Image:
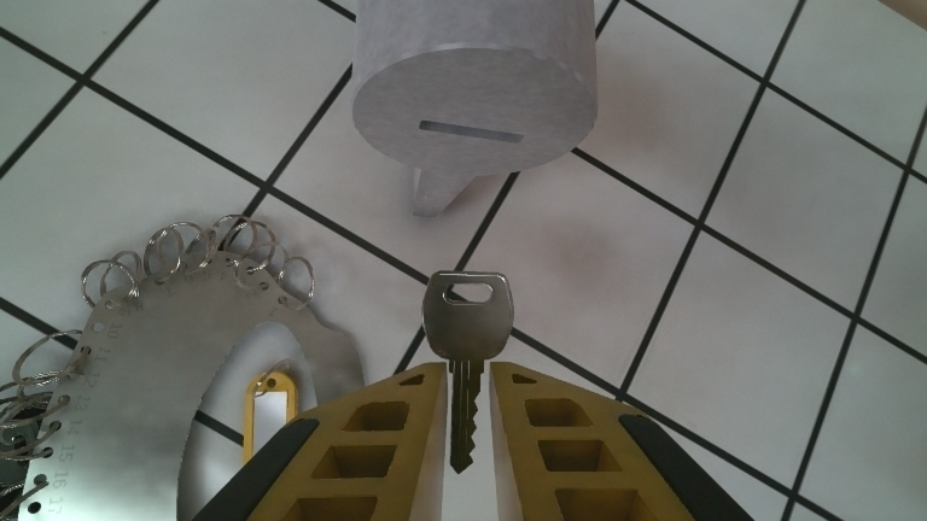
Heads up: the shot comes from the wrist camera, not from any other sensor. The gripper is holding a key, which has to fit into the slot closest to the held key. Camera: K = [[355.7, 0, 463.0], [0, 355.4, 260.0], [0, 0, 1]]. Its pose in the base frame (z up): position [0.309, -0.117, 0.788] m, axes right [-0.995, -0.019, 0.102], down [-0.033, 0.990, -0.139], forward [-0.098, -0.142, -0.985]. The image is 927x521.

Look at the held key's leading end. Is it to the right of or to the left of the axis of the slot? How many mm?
Left, 0.2 mm
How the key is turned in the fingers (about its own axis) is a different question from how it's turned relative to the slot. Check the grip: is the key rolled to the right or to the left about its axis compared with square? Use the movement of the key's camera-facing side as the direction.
Right
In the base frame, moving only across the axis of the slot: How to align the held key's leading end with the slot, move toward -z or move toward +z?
+z
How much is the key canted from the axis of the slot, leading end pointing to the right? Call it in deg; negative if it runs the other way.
1
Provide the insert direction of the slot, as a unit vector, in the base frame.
[0.00, -1.00, 0.00]
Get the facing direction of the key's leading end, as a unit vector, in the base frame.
[0.00, -1.00, 0.08]
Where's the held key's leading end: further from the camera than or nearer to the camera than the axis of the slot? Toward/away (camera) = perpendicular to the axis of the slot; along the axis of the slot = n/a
Further
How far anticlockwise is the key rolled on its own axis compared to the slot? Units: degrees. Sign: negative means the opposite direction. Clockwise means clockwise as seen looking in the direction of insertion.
9
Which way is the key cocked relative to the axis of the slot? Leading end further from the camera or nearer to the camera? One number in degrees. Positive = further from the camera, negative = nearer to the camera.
-5
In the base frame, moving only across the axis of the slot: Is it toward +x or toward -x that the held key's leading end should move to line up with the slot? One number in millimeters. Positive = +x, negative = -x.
0.8
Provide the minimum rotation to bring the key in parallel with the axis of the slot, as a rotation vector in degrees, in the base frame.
[5, 0, 0]
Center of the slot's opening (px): (472, 132)
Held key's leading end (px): (469, 271)
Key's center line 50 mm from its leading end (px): (463, 463)
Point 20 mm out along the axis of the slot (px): (471, 207)
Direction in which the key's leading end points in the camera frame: [0.03, -1.00, 0.06]
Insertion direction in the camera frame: [0.02, -0.99, 0.14]
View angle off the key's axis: 88 degrees
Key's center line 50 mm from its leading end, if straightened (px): (466, 471)
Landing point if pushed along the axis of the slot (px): (471, 148)
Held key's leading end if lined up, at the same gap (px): (470, 267)
